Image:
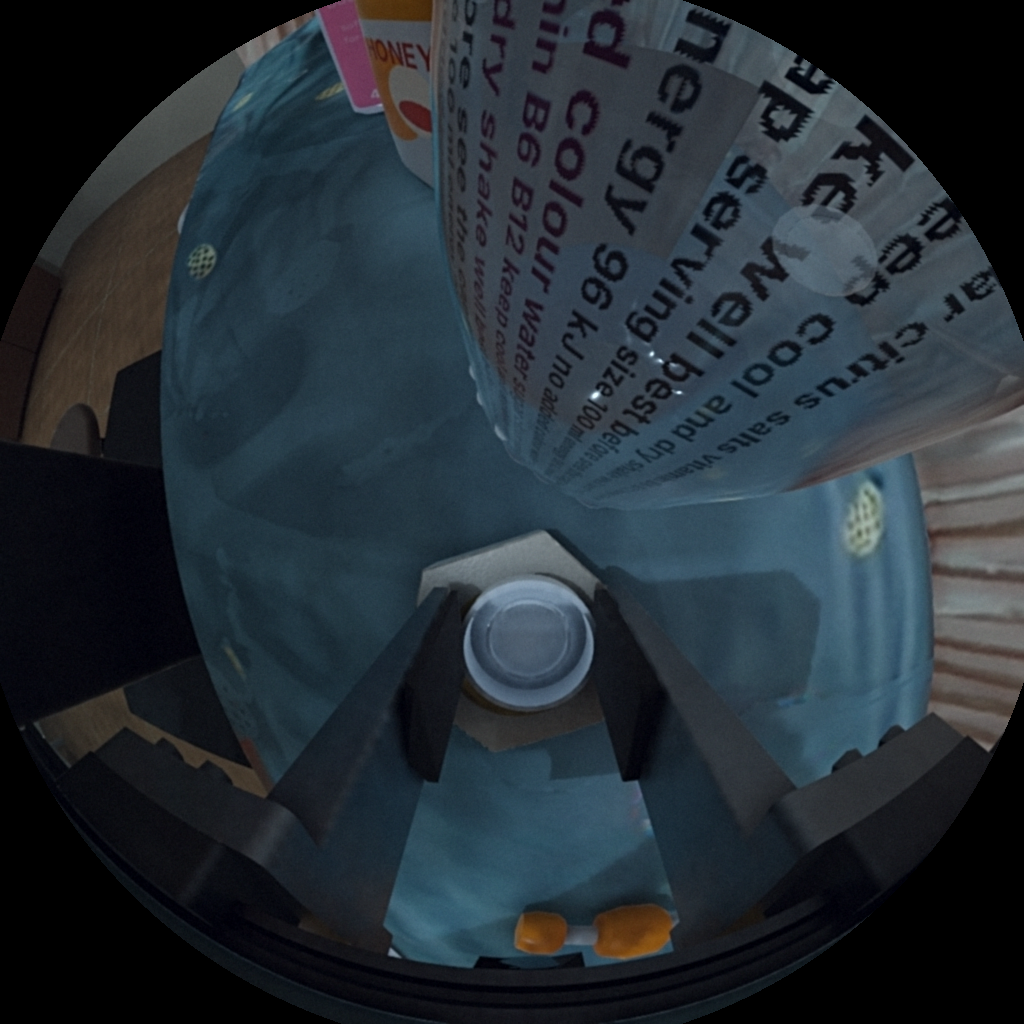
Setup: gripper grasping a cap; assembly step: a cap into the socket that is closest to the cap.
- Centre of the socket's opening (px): (517, 654)
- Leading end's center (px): (528, 635)
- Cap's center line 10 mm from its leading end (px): (528, 647)
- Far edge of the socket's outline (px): (521, 711)
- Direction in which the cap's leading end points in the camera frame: [0.03, 0.04, 1.00]
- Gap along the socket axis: 0.0006 m
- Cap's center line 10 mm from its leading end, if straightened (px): (529, 647)
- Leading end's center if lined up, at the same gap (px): (517, 655)
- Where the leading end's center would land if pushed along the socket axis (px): (528, 634)
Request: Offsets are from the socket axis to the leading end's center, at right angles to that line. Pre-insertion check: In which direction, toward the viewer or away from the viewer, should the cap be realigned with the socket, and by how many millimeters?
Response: Away from the viewer, 5.5 mm
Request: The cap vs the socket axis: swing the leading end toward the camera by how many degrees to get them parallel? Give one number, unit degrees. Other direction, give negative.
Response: 1
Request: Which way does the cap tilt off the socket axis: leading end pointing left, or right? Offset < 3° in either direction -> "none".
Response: none
